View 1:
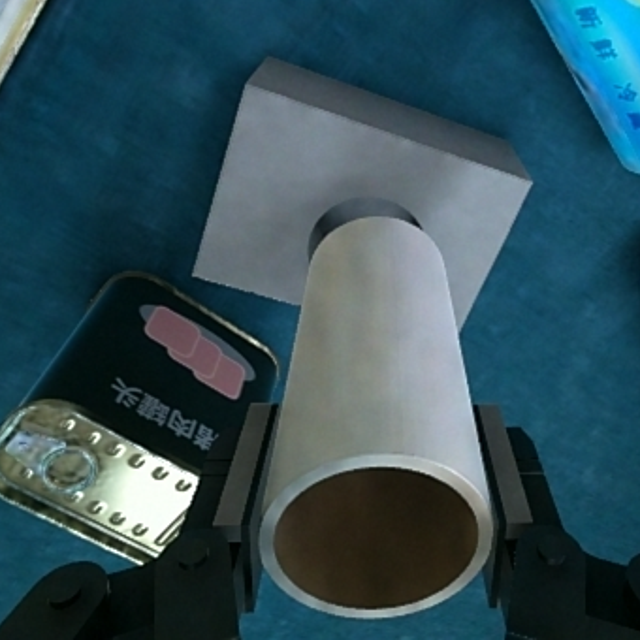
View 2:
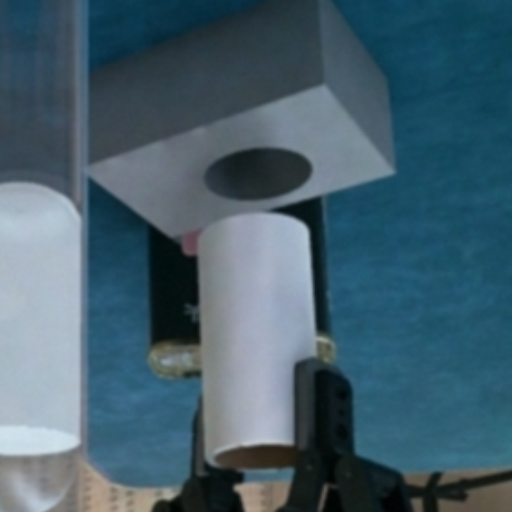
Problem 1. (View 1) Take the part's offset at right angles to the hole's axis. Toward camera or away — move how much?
9.4 mm away from the camera.

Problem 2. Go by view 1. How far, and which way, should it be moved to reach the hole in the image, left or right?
3.7 mm left

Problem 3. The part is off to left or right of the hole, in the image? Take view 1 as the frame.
Right

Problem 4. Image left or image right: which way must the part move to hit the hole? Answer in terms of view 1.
Image left
